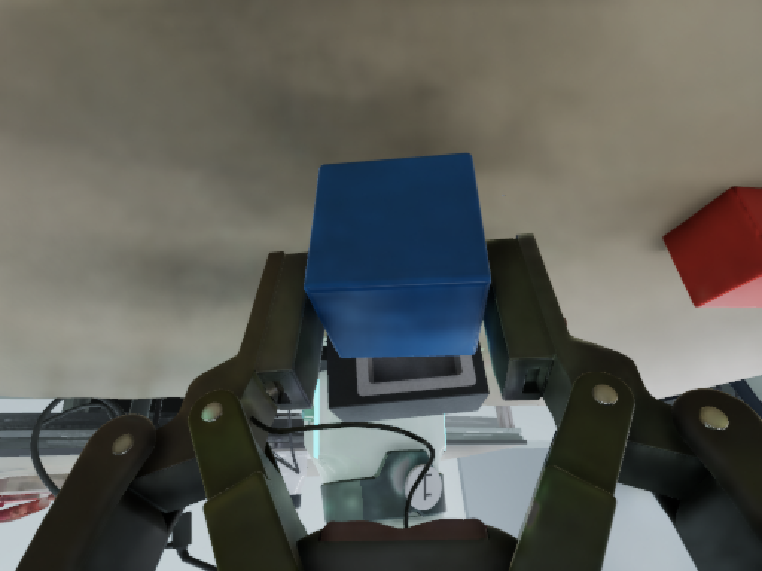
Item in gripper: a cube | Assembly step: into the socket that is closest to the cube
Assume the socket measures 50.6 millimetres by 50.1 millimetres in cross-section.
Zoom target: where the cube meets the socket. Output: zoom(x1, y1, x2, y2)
zoom(220, 100, 590, 470)
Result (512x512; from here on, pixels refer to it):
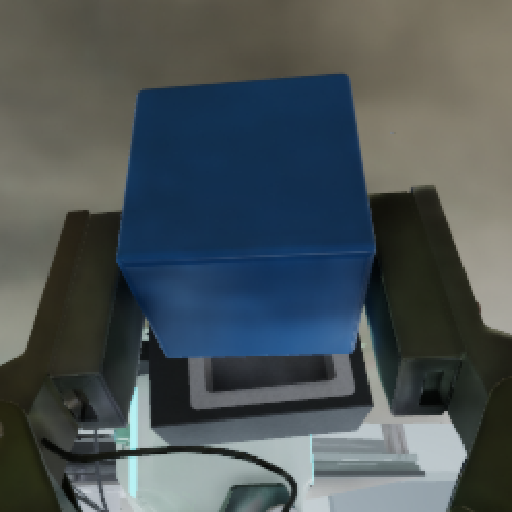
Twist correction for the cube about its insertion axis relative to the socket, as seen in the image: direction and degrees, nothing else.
counterclockwise 5°
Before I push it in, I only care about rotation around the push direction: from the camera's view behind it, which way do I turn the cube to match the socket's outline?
Counterclockwise
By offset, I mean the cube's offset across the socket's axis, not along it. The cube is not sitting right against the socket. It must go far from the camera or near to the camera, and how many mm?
Far from the camera, by 12.5 mm.
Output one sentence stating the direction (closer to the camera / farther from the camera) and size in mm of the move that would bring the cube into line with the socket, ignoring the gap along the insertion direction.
Move it 12.5 mm farther from the camera.
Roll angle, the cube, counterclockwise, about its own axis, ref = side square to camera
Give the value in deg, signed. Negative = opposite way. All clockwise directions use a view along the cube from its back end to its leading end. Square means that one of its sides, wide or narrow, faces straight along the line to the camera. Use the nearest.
-5
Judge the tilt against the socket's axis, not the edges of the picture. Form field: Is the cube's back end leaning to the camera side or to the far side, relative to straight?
The back end leans 5° to the far side.
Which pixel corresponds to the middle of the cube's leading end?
(256, 276)
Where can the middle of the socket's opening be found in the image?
(263, 325)
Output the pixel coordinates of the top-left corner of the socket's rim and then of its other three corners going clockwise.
(198, 276), (316, 263), (336, 379), (205, 393)
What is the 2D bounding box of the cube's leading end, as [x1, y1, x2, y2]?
[164, 202, 354, 360]
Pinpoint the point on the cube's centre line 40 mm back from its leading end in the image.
(245, 186)
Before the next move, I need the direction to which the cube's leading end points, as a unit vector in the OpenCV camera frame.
[0.11, 0.53, 0.84]
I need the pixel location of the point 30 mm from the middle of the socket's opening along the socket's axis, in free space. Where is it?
(261, 297)
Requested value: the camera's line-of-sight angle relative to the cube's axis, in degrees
30°
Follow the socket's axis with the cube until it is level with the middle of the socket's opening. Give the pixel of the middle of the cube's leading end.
(264, 355)
